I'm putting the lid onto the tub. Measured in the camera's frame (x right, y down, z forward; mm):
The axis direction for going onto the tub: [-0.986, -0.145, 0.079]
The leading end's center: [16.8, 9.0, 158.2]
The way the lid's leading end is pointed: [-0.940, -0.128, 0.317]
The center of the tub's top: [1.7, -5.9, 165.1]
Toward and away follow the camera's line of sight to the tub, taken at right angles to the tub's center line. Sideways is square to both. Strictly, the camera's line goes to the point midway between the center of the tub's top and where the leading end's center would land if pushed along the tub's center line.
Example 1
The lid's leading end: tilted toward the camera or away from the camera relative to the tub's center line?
away
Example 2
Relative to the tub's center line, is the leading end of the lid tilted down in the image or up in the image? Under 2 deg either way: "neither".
neither
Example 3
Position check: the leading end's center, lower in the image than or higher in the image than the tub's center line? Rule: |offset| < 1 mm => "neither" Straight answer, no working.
lower
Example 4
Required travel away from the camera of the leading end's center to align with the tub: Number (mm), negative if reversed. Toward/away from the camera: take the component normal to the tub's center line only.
6
